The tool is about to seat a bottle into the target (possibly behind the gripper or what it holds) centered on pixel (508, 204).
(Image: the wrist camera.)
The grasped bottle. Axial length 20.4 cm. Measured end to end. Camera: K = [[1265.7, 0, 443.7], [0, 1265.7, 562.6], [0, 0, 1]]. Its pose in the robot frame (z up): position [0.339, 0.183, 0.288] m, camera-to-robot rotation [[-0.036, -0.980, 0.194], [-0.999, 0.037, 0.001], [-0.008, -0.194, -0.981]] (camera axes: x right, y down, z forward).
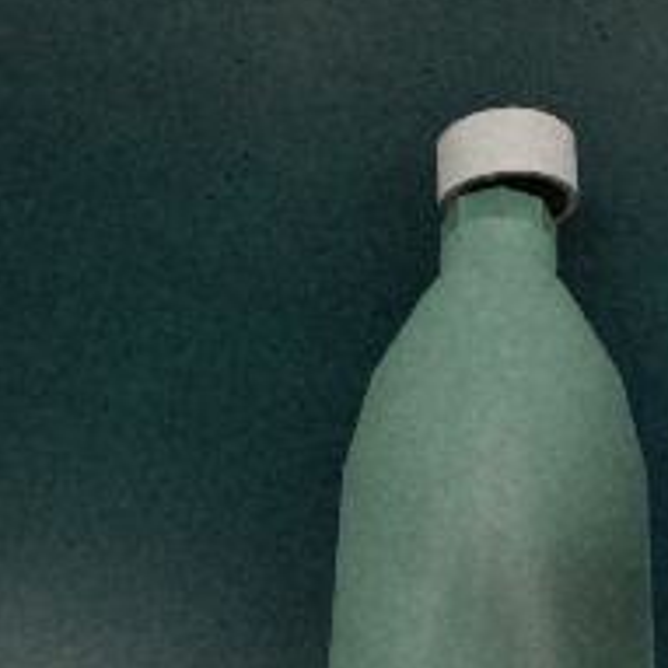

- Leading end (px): (498, 225)
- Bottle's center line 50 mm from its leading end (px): (495, 423)
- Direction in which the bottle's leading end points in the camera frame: [0.03, -0.91, 0.41]
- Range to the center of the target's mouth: 28.9 cm
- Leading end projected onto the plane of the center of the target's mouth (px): (498, 207)
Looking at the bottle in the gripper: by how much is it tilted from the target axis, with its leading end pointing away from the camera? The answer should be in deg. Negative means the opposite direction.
13.1
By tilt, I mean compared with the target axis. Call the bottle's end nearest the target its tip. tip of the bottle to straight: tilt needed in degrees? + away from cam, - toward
-13.1°
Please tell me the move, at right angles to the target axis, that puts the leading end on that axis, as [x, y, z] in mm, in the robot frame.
[0.0, -2.3, 0.9]
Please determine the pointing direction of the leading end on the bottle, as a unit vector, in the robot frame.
[0.97, -0.07, -0.22]
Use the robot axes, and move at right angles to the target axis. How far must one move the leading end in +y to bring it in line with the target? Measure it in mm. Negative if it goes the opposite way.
-2.3
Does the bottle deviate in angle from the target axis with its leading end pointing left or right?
Right
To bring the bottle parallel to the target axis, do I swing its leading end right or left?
Left
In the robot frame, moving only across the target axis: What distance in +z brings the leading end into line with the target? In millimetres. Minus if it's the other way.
0.9
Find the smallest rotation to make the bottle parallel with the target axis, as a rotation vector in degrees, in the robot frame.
[0, -13, 4]
